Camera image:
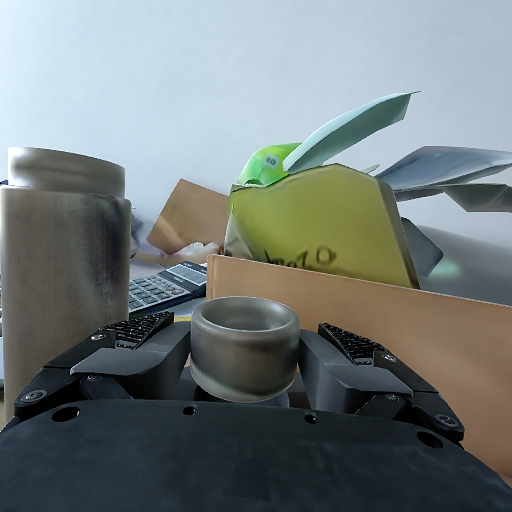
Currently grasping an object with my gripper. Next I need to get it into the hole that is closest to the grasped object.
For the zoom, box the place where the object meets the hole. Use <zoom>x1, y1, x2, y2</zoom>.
<zoom>100, 240, 370, 510</zoom>
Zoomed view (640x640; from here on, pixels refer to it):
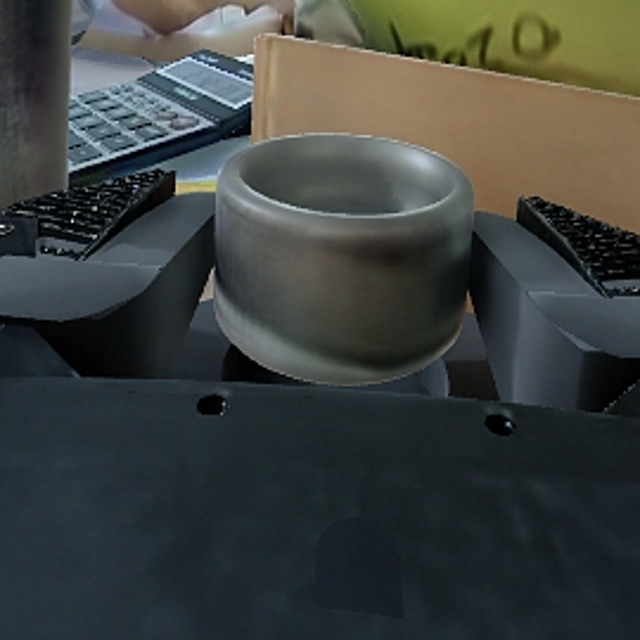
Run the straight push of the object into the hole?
No. Move the object 15 mm further from the camera. Then guide it straight in.
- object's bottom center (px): [339, 307]
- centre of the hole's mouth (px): [335, 366]
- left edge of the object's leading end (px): [220, 299]
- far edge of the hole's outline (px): [340, 305]
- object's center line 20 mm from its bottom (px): [344, 231]
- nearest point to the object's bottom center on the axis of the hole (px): [342, 277]
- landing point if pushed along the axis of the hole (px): [331, 403]
